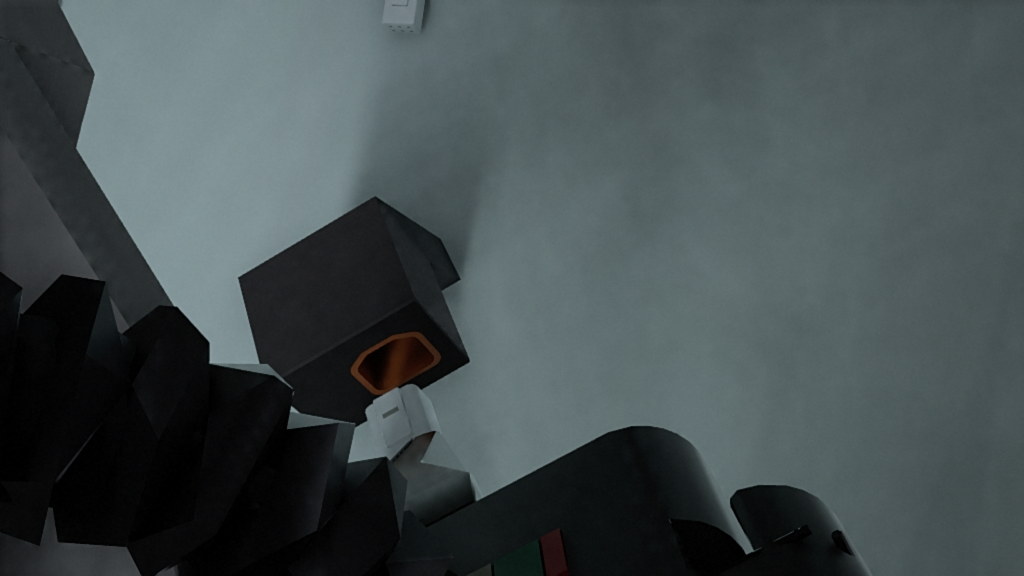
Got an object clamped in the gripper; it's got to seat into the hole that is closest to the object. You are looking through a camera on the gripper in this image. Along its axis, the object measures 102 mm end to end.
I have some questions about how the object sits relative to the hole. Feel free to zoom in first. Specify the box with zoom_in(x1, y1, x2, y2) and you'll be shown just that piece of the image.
zoom_in(270, 290, 450, 470)
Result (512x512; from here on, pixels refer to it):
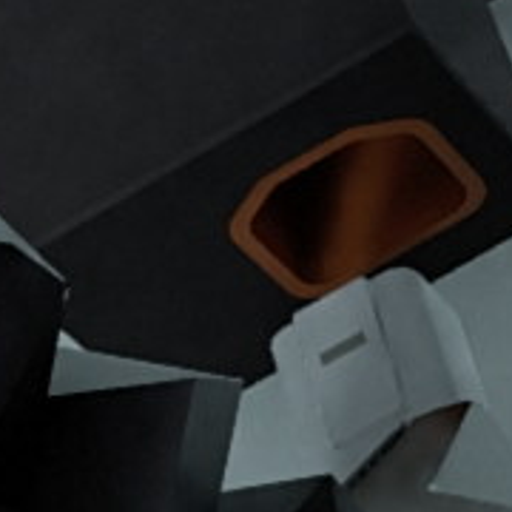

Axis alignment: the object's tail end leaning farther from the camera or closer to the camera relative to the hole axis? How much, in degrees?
3 deg closer

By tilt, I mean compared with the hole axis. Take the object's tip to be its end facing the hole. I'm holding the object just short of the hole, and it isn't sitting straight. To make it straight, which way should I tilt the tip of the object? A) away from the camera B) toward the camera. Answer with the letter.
B

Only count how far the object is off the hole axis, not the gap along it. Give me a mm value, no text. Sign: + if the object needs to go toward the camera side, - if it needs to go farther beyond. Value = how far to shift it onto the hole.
1.6
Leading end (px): (365, 332)
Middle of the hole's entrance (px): (359, 210)
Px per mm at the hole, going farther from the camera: 10.4
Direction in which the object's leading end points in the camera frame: [-0.30, -0.67, 0.68]
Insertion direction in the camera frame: [-0.33, -0.69, 0.64]
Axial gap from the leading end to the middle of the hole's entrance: 7.5 mm
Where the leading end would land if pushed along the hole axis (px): (332, 238)
